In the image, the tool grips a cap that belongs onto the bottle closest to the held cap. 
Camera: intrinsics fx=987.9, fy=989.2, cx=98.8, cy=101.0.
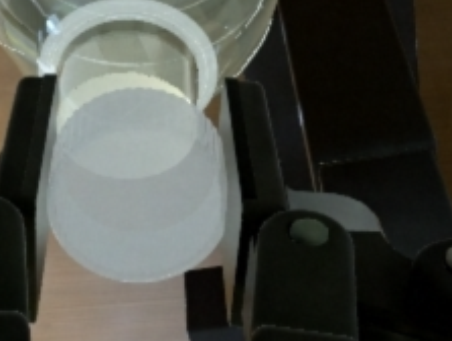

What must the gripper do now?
Swing the cap's rear end 15° away from the viewer, pivoting on its leading end. Move the cap 2 mm to the left and 4 mm toward the viewer. Then slide it straight on.
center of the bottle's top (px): [126, 128]
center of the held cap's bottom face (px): [138, 166]
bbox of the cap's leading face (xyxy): [51, 86, 226, 241]
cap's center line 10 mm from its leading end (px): [138, 197]
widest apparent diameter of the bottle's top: 143 px
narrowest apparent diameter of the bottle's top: 107 px
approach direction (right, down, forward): [0.04, -0.64, 0.76]
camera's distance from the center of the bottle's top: 16.5 cm
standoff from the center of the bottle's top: 5 mm
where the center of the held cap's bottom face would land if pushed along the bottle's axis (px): [138, 147]
